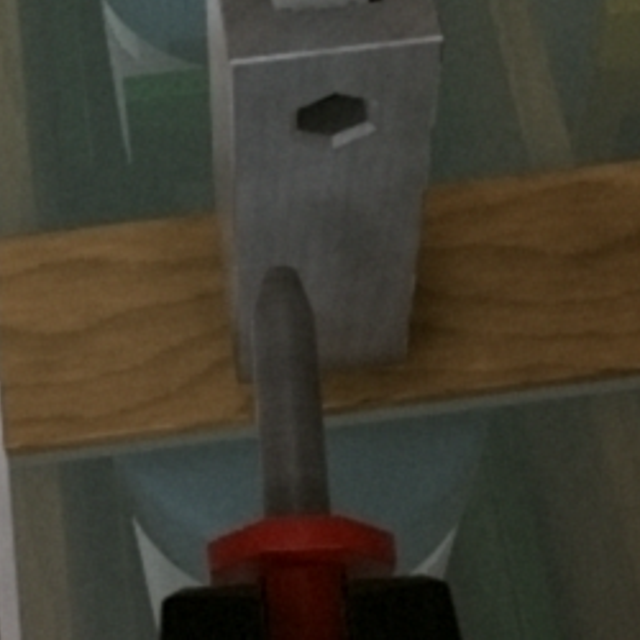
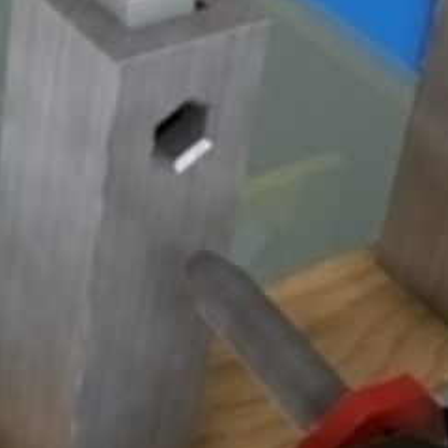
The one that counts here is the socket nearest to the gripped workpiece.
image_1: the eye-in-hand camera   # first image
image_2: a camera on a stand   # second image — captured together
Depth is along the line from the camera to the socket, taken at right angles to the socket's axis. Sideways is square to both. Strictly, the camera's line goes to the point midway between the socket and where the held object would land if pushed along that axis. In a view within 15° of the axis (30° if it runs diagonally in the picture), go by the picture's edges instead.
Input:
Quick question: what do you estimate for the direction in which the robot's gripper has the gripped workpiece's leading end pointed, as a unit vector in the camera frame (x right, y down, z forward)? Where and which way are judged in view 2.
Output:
[-0.52, -0.51, 0.69]
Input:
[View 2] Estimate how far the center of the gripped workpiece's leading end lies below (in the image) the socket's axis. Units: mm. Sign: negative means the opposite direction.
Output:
8.6
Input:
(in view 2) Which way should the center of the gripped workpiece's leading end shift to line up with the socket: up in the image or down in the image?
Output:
Up
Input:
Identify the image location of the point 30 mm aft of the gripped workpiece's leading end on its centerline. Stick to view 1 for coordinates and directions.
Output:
(302, 582)
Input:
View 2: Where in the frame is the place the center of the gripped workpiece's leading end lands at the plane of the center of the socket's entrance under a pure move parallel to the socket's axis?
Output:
(123, 190)
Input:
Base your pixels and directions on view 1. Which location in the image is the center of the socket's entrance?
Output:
(333, 120)
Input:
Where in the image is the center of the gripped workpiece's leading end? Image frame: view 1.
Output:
(279, 271)
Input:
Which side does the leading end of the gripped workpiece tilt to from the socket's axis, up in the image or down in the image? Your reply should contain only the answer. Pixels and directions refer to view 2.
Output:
Up
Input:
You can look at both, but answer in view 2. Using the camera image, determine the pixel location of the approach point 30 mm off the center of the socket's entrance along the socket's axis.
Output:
(371, 302)
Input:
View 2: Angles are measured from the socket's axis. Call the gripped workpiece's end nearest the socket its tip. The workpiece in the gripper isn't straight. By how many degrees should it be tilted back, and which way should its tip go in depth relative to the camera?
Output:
2°, tip toward the camera
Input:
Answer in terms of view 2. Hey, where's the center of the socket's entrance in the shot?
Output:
(183, 135)
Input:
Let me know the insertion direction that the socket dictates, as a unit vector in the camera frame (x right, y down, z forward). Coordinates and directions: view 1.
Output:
[-0.13, -0.81, 0.57]
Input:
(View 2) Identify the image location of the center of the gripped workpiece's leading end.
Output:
(196, 261)
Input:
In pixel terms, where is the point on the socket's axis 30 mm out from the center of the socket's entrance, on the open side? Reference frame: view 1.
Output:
(388, 406)
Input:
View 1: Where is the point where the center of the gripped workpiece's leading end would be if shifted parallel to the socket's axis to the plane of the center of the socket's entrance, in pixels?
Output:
(260, 155)
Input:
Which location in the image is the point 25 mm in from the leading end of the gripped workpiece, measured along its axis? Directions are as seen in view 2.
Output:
(344, 431)
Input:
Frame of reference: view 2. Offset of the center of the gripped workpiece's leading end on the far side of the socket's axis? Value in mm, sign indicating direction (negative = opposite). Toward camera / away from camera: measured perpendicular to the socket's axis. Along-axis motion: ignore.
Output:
-1.1
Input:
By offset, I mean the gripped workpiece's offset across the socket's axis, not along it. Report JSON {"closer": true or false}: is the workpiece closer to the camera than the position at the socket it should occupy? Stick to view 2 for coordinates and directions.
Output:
{"closer": true}
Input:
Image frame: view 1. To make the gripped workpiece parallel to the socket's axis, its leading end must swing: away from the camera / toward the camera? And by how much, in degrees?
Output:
0°
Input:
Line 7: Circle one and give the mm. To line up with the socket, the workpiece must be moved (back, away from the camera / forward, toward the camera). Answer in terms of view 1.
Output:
Forward, toward the camera, 4.1 mm
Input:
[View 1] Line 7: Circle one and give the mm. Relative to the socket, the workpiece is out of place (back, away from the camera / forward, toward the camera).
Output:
Back, away from the camera, 4.1 mm
